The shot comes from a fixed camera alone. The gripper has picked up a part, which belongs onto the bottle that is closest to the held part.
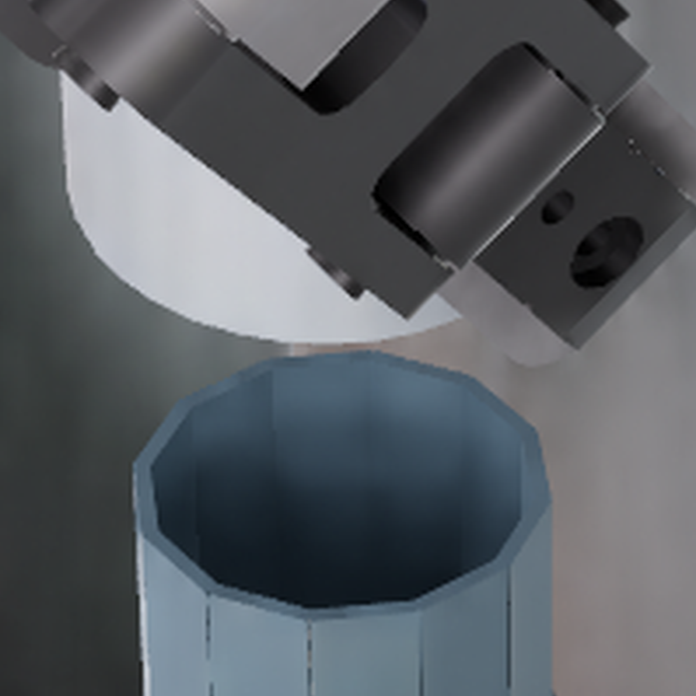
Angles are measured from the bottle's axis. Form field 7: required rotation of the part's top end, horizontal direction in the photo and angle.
Left, 4°
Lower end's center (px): [310, 195]
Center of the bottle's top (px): [340, 482]
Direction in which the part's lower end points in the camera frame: [-0.06, 0.75, 0.66]
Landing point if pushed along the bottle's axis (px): [319, 486]
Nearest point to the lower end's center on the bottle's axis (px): [333, 191]
